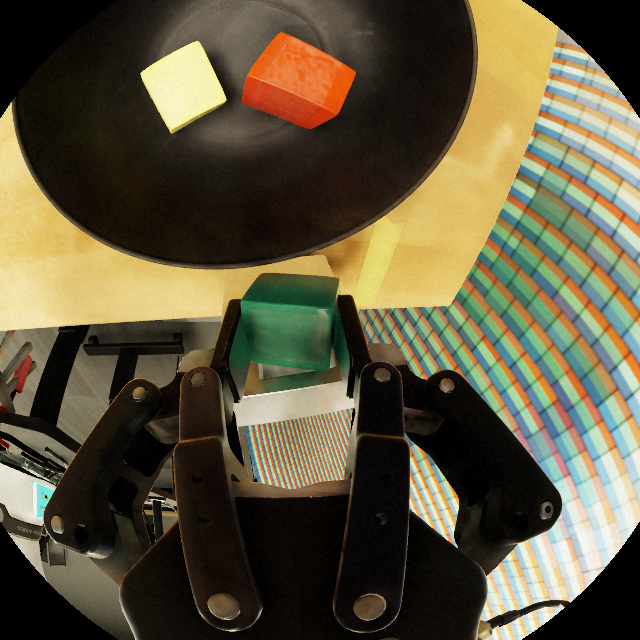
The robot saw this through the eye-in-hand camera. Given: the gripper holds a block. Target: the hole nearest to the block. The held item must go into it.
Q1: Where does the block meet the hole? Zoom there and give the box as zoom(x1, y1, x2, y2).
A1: zoom(210, 270, 380, 440)
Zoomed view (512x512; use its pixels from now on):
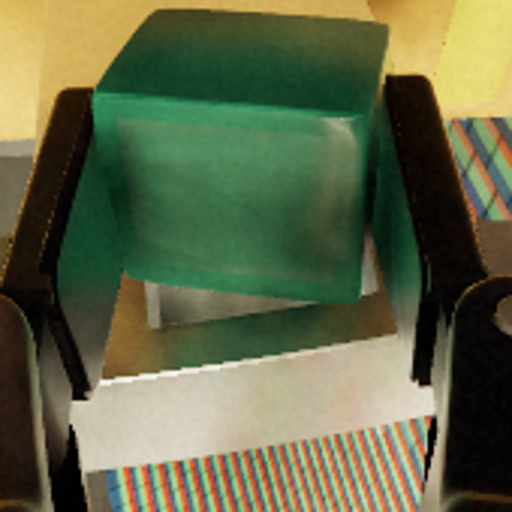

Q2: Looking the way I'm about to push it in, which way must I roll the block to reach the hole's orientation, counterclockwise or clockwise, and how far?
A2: Counterclockwise, 19°.

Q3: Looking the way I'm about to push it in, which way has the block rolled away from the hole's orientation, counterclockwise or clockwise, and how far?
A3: Clockwise, 19°.

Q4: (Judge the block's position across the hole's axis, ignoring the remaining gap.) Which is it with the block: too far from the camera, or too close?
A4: Too close to the camera, 3.3 mm.

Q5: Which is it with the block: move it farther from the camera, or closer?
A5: Move it farther from the camera, 3.3 mm.

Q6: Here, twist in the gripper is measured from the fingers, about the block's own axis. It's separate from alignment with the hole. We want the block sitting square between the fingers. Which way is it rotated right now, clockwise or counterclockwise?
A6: Right now it's rotated clockwise, by 10°.

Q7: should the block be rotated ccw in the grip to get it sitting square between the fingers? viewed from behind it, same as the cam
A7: yes

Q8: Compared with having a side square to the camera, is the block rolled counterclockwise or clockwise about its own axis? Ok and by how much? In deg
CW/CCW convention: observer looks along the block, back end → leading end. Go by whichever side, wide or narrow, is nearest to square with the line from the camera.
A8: clockwise, 11°

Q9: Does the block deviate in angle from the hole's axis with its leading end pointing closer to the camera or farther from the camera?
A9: closer

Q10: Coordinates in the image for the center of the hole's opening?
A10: (257, 244)

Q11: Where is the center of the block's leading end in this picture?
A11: (257, 245)

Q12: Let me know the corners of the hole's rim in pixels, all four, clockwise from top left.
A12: (137, 201), (350, 171), (389, 291), (149, 328)

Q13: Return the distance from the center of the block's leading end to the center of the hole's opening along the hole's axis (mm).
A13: 4.4 mm

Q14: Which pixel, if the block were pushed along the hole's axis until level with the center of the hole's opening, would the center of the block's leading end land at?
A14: (258, 261)

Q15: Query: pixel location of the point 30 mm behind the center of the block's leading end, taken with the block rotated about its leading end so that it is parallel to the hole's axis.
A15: (251, 99)
